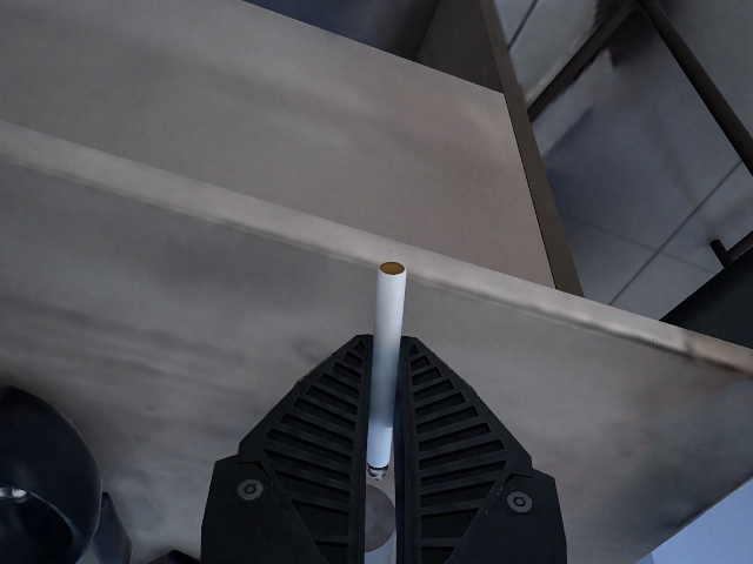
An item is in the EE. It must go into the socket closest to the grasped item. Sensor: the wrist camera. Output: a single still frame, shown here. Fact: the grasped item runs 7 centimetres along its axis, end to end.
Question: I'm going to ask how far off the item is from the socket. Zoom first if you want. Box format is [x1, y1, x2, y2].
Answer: [280, 394, 450, 564]
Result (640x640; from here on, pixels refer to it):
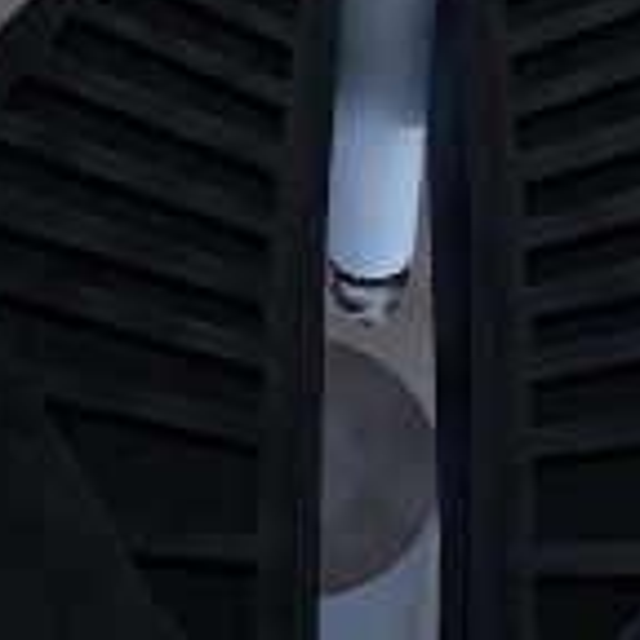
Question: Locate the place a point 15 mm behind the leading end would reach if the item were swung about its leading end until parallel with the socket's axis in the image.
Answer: [377, 194]
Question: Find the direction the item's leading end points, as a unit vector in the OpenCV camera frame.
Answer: [-0.05, 0.83, 0.55]
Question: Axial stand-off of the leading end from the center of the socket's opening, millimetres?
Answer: 23.0 mm
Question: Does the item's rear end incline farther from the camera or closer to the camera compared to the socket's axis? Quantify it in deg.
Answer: 8° farther
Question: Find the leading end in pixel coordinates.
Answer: [364, 309]
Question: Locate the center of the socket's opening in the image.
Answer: [298, 462]
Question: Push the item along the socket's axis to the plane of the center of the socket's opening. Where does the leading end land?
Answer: [347, 463]
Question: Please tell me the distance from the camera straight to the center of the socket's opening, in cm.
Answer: 21.4 cm
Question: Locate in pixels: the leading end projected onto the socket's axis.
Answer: [311, 307]
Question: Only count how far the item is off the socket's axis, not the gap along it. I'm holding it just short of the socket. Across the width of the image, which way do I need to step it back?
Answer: To the left.
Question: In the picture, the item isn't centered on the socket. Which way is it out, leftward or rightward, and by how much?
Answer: Rightward, 4.0 mm
